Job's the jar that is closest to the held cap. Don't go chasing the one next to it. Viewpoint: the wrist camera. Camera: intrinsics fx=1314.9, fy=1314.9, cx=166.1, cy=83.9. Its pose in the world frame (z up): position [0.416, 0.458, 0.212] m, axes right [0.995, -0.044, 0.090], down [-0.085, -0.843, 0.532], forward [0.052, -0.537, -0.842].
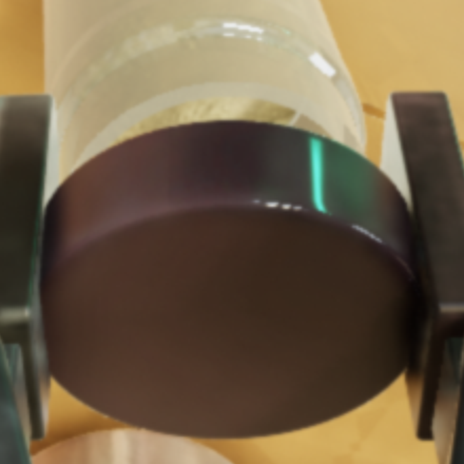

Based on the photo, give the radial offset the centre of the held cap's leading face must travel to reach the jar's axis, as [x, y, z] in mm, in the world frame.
[0.2, -0.1, 0.0]
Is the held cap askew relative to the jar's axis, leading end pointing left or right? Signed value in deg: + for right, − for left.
7
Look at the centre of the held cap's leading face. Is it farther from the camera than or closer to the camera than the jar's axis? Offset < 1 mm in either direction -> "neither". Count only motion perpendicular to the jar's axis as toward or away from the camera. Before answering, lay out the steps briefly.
Leading end at (224, 250), jar at (218, 215)
Gap along the axis ≈ 6.9 mm
Pushed straight on, it lands at (217, 214)
Its miss has a component of 1.0 px closer to the camera
Scale that way ≈ 6.47 px/mm
Offset = 1.0 / 6.47 = 0.2 mm
Final answer: neither
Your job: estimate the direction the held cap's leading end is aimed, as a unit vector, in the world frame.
[0.10, 0.19, -0.98]
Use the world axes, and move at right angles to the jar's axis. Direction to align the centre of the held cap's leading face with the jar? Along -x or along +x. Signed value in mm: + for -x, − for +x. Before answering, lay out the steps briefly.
Move right ≈ 0.1 mm, along [0.99, 0.13, 0.00]
Move farther from the camera ≈ 0.2 mm, along [0.13, -0.99, 0.00]
x: 0.1 × 0.99 + 0.2 × 0.13 = 0.1 mm
Final answer: -0.1
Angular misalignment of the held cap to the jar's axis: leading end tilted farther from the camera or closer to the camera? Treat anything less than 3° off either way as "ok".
closer
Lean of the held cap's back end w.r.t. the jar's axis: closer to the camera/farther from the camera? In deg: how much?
10° farther
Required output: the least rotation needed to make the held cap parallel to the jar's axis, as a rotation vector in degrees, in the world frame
[-11, 6, 0]
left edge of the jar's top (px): (62, 246)
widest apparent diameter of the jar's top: 318 px
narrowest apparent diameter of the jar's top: 245 px
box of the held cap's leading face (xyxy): [36, 117, 413, 359]
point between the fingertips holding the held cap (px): (220, 142)
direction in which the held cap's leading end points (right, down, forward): [0.00, -0.69, 0.72]
